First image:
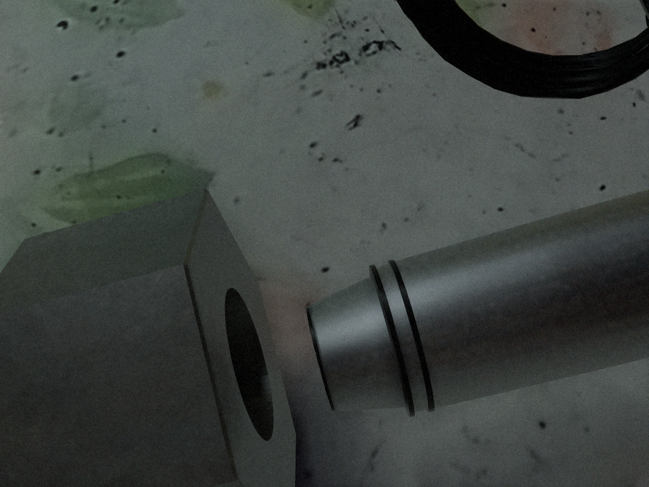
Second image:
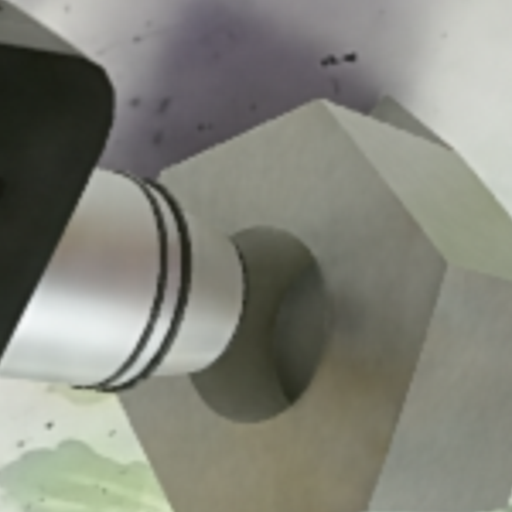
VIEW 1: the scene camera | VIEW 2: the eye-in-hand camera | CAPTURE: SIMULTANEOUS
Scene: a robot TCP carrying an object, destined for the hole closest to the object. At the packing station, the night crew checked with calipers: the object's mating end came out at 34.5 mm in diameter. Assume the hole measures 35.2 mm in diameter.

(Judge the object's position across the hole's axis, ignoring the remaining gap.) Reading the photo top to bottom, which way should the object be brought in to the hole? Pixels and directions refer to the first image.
Toward the top
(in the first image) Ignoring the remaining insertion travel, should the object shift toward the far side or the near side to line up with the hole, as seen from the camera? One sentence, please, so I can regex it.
It should shift toward the far side.
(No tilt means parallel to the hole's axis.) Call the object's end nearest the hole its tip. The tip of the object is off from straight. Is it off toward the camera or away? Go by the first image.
toward
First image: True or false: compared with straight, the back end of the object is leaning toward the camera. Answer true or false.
false
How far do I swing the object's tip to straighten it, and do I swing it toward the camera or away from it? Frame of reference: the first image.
6°, away from the camera
